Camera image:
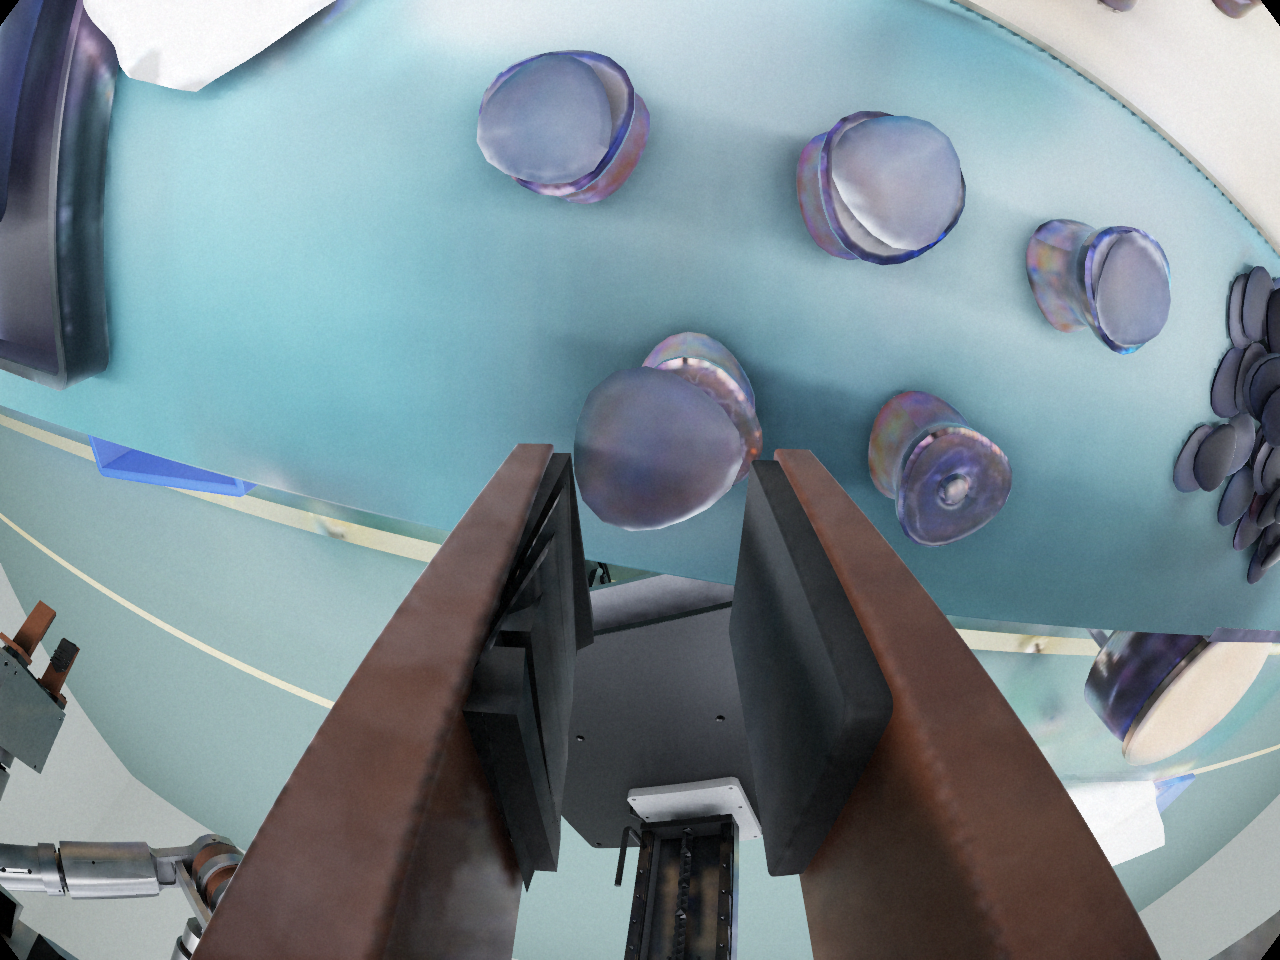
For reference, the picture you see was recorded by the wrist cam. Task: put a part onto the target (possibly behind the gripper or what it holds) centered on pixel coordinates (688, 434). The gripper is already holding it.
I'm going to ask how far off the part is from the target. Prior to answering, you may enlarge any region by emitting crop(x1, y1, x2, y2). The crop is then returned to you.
crop(510, 240, 840, 570)
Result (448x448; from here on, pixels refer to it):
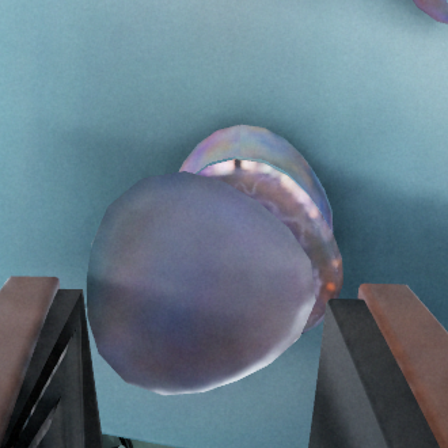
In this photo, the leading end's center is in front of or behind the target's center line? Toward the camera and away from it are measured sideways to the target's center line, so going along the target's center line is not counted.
in front
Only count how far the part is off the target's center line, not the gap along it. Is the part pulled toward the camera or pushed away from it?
pulled
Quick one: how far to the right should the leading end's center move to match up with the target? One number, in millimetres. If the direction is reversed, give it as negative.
4
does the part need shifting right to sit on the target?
yes
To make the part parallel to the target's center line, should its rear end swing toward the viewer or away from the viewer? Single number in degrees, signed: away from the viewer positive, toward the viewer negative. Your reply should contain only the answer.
7
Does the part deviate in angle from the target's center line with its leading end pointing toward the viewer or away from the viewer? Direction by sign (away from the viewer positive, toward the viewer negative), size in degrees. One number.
7
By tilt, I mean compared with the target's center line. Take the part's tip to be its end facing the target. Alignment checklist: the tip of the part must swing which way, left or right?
right
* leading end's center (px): (194, 286)
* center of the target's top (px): (242, 264)
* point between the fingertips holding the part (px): (205, 422)
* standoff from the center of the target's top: 20 mm
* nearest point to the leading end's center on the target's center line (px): (235, 343)
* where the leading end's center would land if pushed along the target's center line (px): (210, 218)
